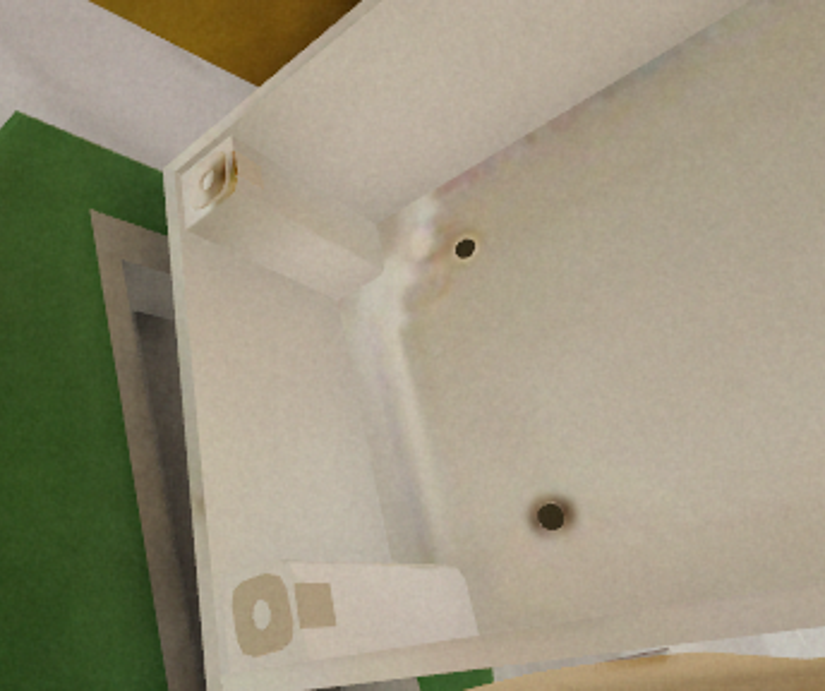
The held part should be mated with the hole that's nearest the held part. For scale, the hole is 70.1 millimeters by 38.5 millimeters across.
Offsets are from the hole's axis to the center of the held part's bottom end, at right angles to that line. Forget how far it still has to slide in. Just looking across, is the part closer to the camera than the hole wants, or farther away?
closer
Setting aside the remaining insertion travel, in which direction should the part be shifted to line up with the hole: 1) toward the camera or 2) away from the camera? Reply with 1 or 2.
2
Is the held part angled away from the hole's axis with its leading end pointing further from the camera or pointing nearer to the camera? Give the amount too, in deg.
1° further
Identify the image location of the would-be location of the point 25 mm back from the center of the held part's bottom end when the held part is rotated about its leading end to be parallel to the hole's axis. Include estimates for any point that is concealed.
(436, 327)
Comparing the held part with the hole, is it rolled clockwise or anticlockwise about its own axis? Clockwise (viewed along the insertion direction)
clockwise
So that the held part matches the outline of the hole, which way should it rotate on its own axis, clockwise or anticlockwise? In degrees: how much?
6° anticlockwise
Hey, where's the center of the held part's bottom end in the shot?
(282, 412)
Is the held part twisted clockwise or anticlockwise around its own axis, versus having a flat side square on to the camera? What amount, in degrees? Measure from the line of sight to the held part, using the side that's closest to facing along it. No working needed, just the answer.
26° clockwise
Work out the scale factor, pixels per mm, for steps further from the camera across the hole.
4.4
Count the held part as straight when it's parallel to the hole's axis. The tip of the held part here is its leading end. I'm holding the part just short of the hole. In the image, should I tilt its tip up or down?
Down
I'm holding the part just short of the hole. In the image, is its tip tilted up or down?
Up
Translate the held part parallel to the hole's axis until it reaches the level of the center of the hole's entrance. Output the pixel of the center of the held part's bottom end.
(232, 439)
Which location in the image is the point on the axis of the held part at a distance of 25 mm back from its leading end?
(439, 338)
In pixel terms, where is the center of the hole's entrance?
(266, 490)
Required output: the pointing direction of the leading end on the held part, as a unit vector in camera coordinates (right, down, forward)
[-0.69, 0.40, 0.61]
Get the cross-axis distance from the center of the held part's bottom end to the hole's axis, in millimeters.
9
